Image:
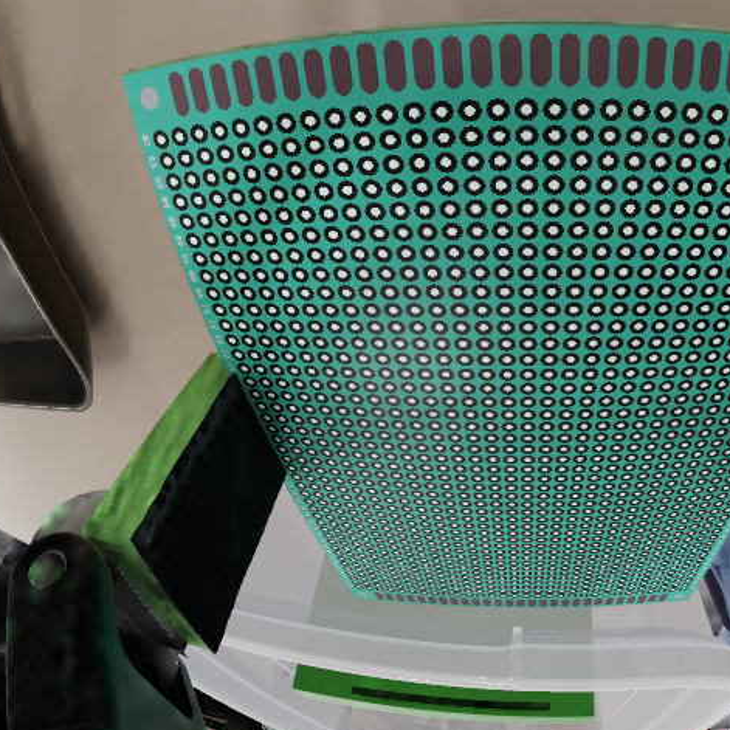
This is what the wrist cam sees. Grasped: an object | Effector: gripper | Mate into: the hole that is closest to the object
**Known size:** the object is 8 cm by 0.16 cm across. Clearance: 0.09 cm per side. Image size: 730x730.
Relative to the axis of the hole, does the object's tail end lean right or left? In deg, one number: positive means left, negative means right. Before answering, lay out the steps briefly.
Leading end at (520, 605)
50 mm back along its center line: (519, 496)
If it were straight, that would be at (524, 495)
The difference has a component of 4.6 px left
At about 6.18 px/mm, that's 4.6 / 6.18 = 0.7 mm
Its tail end leans asin(0.7 / 50) = 1° that way, so its leading end points right
Final answer: 1
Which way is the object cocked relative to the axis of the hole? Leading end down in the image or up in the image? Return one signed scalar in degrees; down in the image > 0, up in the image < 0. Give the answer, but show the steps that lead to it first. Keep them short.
Leading end at (520, 605)
50 mm back along its center line: (519, 496)
If it were straight, that would be at (524, 495)
The difference has a component of 0.5 px down in the image
At about 5.12 px/mm, that's 0.5 / 5.12 = 0.1 mm
Its tail end leans asin(0.1 / 50) = 0° that way
Final answer: 0
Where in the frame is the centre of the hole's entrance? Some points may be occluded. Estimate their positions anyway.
(448, 701)
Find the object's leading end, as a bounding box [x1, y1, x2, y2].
[354, 592, 687, 600]
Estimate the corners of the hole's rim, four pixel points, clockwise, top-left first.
(352, 685), (550, 702), (549, 710), (351, 693)
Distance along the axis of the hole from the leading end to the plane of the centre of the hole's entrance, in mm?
Can't tell exactly from nearly end-on: about 103 to 129 mm. A look from the side would settle it.
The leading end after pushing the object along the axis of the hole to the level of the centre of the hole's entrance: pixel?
(517, 697)
